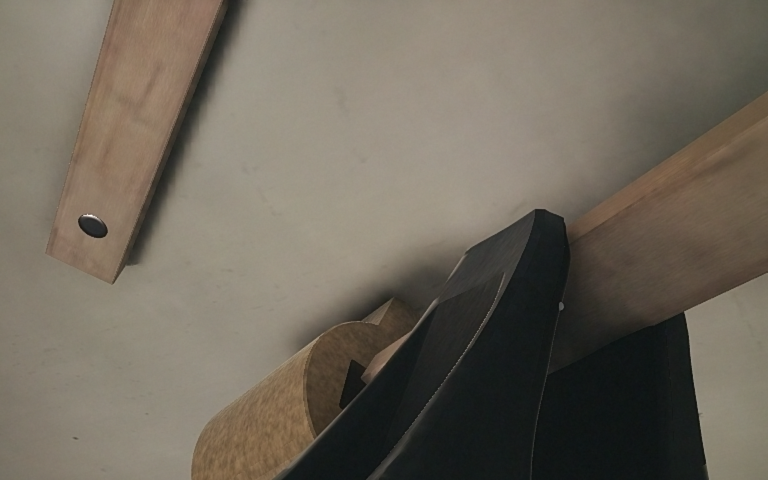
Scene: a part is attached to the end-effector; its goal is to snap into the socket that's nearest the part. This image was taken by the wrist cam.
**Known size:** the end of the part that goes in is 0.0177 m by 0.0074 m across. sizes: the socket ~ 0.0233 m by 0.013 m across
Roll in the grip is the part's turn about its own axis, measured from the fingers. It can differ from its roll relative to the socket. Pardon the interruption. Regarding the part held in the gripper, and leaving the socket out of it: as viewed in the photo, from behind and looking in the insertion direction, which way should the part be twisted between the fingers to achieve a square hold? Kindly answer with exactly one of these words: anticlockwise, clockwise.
anticlockwise
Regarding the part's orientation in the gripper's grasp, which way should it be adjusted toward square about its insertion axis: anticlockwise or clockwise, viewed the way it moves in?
Anticlockwise
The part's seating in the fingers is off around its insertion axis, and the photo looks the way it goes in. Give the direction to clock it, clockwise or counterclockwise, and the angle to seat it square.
counterclockwise, 12.9°
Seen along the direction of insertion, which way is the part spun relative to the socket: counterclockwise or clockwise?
It's spun clockwise.
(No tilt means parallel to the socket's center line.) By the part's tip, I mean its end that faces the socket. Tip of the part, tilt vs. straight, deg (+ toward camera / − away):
-12.0°
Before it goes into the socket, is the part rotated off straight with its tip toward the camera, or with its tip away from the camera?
It's rotated with its tip away from the camera.
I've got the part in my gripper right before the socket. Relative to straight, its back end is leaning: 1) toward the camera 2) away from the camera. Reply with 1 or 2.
1
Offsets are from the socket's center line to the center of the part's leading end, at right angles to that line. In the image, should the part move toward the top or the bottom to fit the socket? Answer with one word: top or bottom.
bottom
